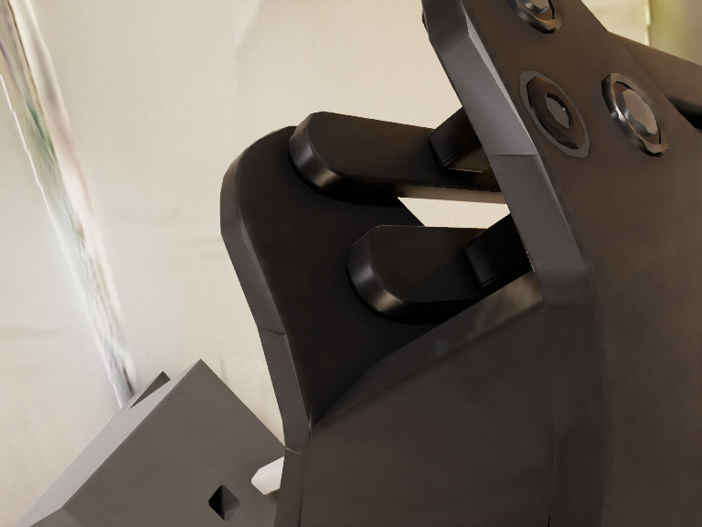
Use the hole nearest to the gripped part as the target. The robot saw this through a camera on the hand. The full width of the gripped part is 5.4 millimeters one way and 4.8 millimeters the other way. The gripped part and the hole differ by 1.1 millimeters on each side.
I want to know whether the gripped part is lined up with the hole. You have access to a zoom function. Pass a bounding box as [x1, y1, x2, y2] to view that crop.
[180, 417, 290, 527]
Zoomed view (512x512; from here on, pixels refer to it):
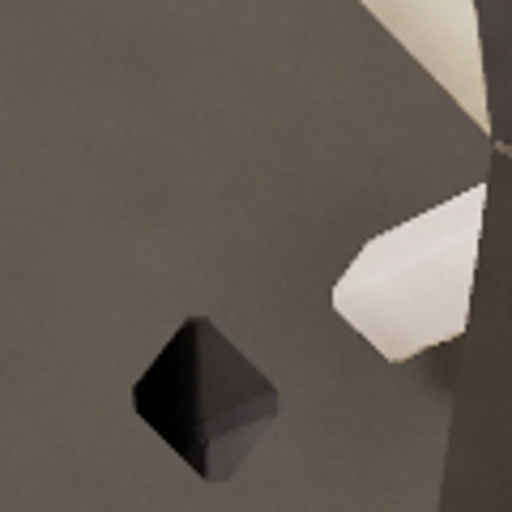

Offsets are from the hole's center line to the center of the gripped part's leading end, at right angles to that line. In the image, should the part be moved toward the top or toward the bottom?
Bottom

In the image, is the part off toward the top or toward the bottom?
Top

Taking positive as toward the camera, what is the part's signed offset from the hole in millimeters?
-1.8 mm

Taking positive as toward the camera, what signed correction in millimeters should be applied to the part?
+1.8 mm

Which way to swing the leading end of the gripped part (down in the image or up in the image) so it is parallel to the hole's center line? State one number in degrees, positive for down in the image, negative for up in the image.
-1

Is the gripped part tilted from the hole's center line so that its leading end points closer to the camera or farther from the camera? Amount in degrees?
Farther, 2 deg
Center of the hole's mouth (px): [207, 399]
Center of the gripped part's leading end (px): [385, 301]
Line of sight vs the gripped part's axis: 32 deg
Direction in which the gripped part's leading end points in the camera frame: [-0.56, 0.43, 0.71]

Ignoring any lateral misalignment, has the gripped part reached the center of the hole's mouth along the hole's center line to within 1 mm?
No
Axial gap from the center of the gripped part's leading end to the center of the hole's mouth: 17.6 mm
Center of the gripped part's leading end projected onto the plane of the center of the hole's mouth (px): [226, 371]
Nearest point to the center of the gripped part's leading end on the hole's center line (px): [365, 330]
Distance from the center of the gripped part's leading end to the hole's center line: 2.1 mm
